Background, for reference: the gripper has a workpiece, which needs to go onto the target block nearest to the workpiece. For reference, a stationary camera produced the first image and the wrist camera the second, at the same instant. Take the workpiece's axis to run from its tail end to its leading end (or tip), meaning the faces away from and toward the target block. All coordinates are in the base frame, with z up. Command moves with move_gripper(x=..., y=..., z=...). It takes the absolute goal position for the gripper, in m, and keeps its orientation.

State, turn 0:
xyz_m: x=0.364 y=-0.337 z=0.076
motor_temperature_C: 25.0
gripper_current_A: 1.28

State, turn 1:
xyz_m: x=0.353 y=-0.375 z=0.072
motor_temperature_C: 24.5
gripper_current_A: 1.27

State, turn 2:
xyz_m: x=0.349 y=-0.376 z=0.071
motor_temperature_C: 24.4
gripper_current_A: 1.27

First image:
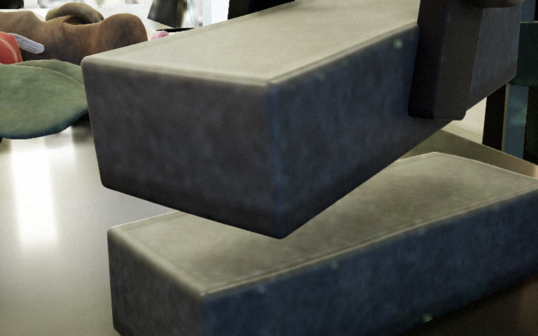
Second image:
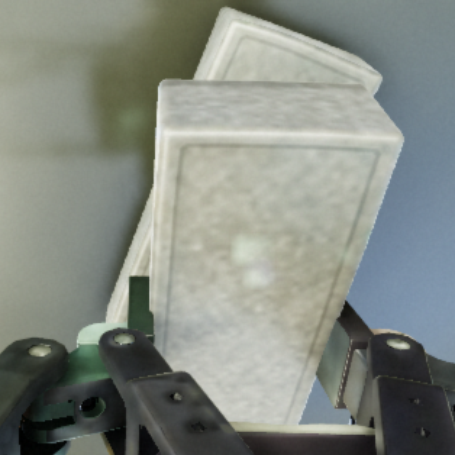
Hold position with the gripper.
move_gripper(x=0.349, y=-0.376, z=0.071)
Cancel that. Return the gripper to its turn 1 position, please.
move_gripper(x=0.353, y=-0.375, z=0.072)
